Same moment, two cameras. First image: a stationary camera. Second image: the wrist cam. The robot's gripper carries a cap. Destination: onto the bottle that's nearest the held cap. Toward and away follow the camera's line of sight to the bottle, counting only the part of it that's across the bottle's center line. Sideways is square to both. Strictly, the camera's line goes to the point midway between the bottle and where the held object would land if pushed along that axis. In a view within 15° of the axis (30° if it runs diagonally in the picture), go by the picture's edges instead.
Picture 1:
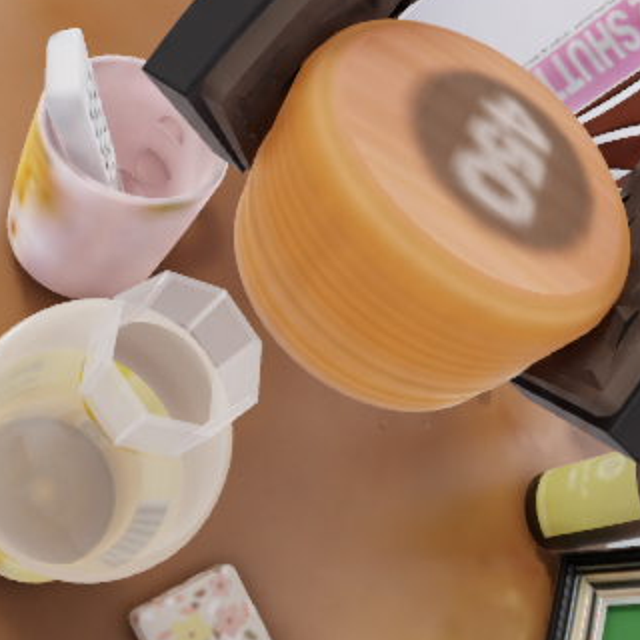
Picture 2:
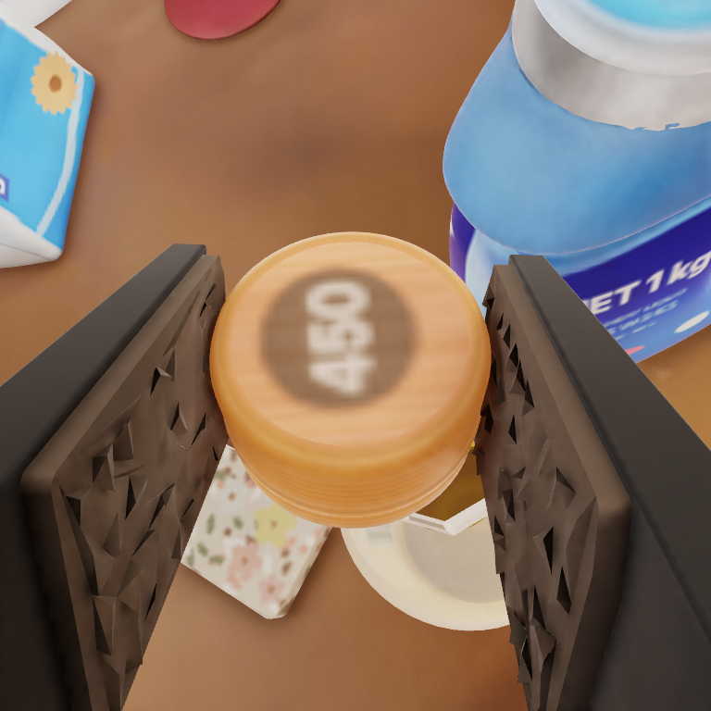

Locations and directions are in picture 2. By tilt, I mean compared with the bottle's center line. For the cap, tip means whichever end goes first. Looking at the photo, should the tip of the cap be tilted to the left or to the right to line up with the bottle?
To the right.
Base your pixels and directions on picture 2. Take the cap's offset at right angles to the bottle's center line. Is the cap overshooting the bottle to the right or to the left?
left
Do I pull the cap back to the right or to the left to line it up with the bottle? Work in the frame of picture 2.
right
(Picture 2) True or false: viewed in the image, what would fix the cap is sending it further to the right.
True
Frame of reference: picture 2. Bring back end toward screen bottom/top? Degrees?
Toward screen bottom, 10.8°
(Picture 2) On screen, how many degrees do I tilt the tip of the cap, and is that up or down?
10.8°, up
